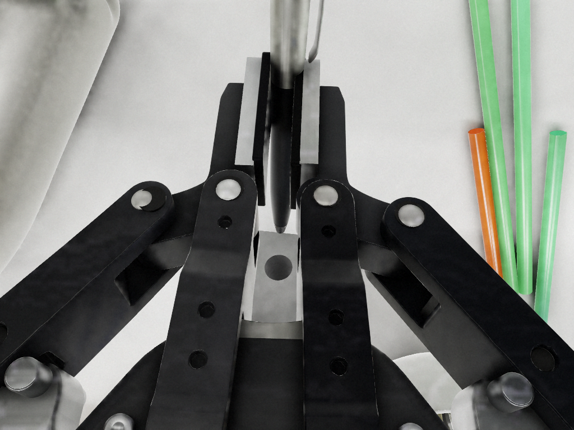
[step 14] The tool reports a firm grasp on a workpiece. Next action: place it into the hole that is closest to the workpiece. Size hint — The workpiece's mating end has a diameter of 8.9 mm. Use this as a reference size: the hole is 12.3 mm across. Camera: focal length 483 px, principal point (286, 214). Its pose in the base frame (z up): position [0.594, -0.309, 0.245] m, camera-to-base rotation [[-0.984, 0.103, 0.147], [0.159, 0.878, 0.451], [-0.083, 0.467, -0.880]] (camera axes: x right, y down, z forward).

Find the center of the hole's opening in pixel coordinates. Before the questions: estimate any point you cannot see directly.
(278, 267)

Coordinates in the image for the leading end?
(280, 230)

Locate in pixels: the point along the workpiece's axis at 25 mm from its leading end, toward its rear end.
(282, 193)

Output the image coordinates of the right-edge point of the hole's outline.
(292, 264)

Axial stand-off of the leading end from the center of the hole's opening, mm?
22.0 mm

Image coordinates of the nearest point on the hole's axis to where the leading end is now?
(273, 244)

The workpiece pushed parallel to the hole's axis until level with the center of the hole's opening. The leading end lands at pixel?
(284, 254)

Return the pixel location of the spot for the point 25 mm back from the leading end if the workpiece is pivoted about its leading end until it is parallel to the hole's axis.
(274, 197)

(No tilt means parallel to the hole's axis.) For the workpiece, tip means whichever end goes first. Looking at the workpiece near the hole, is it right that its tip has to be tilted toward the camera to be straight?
No

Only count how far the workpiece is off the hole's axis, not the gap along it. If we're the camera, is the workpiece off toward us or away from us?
away from us

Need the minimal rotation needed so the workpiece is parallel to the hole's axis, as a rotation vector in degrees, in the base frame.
[-4, 4, 5]

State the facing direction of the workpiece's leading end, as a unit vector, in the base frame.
[0.21, 0.87, -0.45]

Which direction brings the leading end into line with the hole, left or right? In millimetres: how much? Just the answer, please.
left, 3.8 mm

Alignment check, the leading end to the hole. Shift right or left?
left
